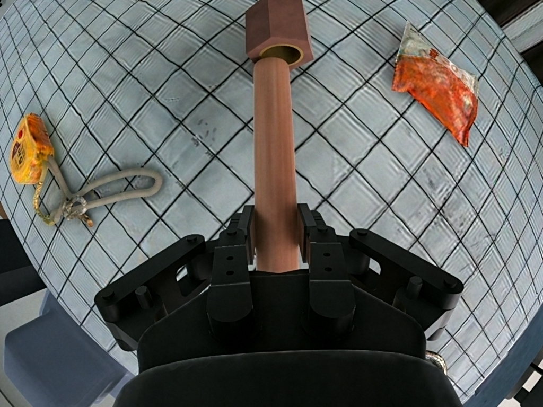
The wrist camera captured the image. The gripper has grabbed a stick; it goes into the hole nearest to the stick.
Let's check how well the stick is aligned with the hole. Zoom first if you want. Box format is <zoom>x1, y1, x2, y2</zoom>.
<zoom>180, 0, 380, 200</zoom>
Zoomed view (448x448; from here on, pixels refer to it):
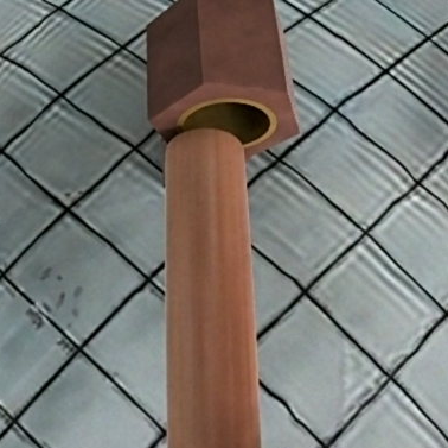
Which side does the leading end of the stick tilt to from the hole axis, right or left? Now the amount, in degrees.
right, 1°
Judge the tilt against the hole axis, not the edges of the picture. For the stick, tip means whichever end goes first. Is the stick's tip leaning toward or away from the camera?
It's leaning away from the camera.
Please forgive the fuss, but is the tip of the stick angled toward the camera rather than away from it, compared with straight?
No
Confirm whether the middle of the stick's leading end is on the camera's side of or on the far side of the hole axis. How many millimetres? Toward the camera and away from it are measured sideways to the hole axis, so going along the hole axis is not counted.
far side, 7 mm
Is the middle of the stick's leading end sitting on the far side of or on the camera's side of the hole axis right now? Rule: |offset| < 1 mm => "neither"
far side
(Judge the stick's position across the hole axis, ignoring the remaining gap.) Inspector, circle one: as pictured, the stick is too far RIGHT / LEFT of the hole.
Left
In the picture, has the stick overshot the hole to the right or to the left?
It has overshot to the left.
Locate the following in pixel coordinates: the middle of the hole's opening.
(226, 126)
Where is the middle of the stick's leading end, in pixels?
(204, 150)
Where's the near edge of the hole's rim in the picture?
(225, 102)
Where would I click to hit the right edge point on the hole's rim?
(270, 124)
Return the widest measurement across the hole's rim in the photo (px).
87 px
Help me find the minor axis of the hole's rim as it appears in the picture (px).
45 px
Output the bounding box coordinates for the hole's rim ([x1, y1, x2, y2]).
[183, 102, 270, 147]
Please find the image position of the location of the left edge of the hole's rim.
(182, 129)
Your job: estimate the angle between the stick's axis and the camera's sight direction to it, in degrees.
51°
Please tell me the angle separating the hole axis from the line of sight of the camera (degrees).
57°
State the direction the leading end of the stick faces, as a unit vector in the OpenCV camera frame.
[-0.03, -0.99, 0.12]
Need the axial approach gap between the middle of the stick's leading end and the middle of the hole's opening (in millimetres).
5 mm
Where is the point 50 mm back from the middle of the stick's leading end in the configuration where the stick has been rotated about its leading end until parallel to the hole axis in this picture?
(213, 288)
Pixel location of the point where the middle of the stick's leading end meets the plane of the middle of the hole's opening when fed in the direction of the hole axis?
(203, 138)
